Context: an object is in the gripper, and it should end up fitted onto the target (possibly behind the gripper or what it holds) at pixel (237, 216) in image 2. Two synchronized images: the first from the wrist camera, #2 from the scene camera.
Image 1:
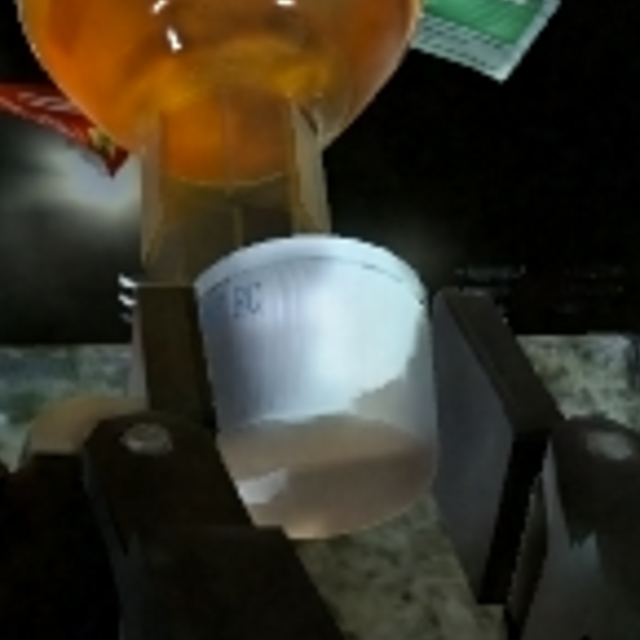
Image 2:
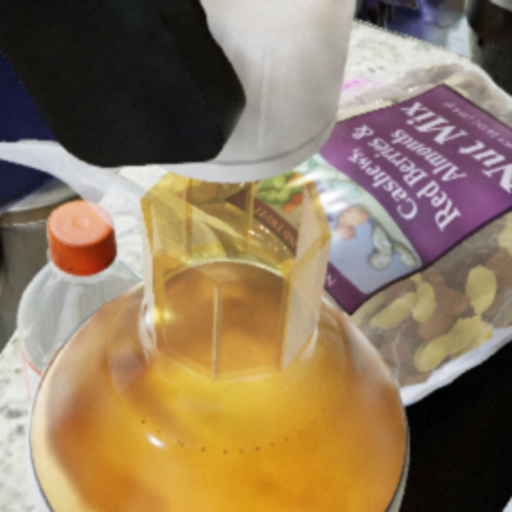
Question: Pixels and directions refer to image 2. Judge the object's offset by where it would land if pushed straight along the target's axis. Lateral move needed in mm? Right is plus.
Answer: 2.9 mm

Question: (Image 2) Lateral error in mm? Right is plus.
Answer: -2.9 mm

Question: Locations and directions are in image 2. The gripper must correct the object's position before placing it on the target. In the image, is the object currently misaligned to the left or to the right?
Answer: To the left

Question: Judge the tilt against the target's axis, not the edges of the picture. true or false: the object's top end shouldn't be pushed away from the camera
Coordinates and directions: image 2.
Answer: false

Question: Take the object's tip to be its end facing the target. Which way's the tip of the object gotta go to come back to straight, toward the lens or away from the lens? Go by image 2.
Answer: Toward

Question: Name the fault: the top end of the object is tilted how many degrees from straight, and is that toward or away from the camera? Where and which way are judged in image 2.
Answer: 3 degrees toward the camera

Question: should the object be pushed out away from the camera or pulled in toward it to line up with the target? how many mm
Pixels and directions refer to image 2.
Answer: pulled in toward the camera, 8.5 mm
